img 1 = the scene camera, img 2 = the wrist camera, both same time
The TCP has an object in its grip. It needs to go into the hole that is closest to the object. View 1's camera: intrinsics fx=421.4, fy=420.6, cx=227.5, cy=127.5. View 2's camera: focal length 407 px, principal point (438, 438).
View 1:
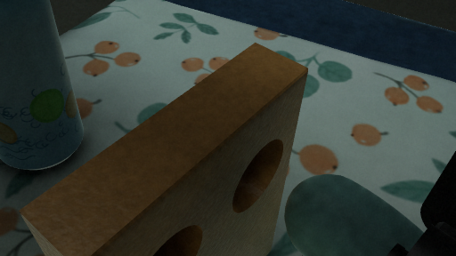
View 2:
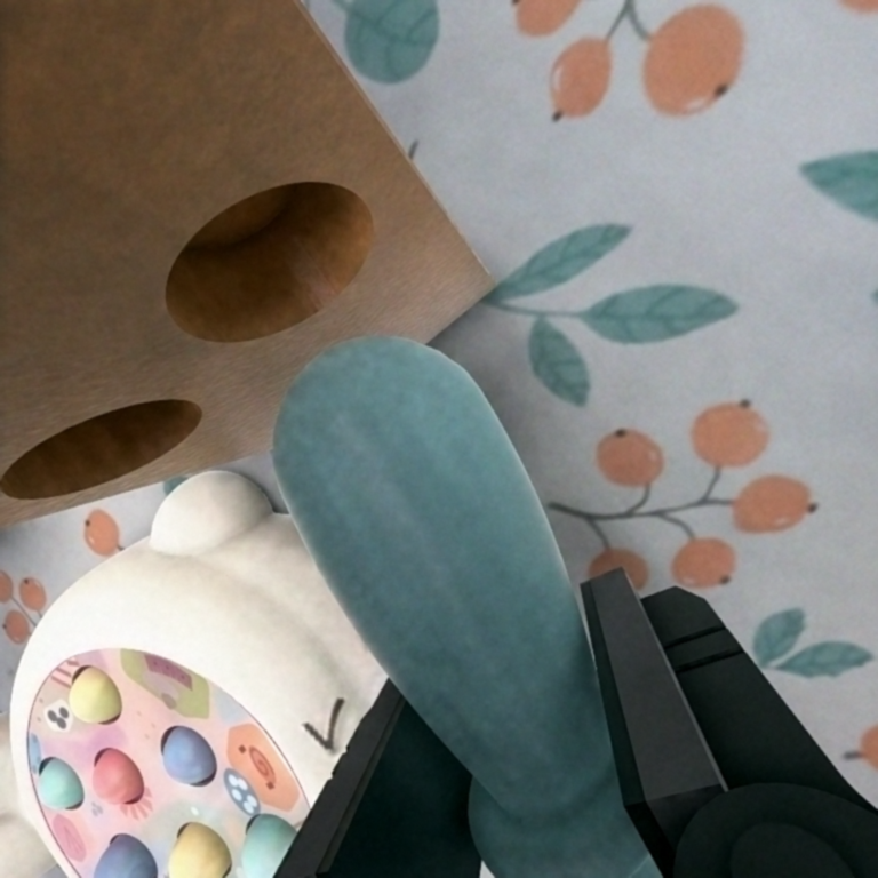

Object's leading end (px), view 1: (293, 192)
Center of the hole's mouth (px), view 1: (259, 176)
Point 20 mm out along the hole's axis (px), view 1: (303, 205)
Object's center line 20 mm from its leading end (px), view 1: (339, 226)
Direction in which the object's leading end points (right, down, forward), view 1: [-0.70, -0.49, 0.53]
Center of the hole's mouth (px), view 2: (283, 275)
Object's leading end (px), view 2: (337, 350)
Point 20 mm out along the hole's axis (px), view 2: (359, 384)
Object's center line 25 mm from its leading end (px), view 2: (419, 504)
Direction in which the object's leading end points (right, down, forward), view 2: [-0.47, -0.88, 0.04]
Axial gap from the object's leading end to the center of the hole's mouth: 15 mm
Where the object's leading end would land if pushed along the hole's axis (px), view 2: (279, 267)
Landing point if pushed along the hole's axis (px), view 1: (261, 172)
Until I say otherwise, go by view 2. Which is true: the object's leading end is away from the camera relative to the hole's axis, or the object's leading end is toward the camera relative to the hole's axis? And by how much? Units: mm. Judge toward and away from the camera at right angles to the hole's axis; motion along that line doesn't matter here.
2 mm toward
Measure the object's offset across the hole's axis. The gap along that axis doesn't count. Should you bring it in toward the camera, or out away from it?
Out away from it
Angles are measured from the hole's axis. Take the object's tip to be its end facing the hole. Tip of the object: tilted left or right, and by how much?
Right by 7°
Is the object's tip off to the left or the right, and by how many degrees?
The right, 7°
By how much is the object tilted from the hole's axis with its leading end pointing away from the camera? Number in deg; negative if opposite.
1
